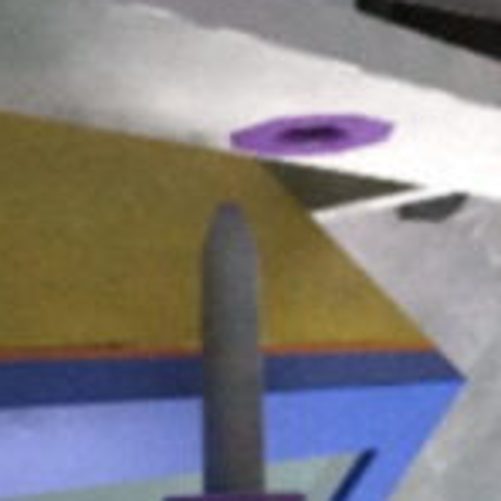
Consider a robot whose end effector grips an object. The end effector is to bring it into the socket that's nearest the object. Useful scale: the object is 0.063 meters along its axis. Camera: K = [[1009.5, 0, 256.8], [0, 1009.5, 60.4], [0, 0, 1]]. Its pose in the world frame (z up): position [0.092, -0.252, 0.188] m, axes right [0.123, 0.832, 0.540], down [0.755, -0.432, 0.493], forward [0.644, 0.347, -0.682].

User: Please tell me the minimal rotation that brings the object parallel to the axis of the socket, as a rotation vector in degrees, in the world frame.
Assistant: [-1, 4, 4]
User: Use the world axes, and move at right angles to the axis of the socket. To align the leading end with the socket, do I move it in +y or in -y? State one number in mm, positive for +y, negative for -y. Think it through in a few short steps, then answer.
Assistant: Move right ≈ 9.2 mm, along [0.07, 0.86, 0.51]
Move away from the camera ≈ -1.9 mm, along [0.85, 0.21, -0.48]
y: 9.2 × 0.86 + -1.9 × 0.21 = 7.5 mm
Final answer: 7.5
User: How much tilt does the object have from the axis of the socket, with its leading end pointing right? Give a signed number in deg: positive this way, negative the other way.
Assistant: 1
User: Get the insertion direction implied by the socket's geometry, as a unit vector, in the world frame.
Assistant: [-0.52, 0.47, -0.72]
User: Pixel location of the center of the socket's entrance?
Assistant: (311, 136)
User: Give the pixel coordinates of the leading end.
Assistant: (228, 203)
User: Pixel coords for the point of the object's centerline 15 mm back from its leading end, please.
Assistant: (231, 350)
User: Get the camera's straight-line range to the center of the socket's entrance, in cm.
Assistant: 10.7 cm
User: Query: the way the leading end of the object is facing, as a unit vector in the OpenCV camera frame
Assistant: [-0.03, -0.91, 0.41]
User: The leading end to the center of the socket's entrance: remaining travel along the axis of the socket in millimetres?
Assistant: 6.1 mm
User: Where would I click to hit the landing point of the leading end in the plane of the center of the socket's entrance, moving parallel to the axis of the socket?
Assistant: (225, 146)
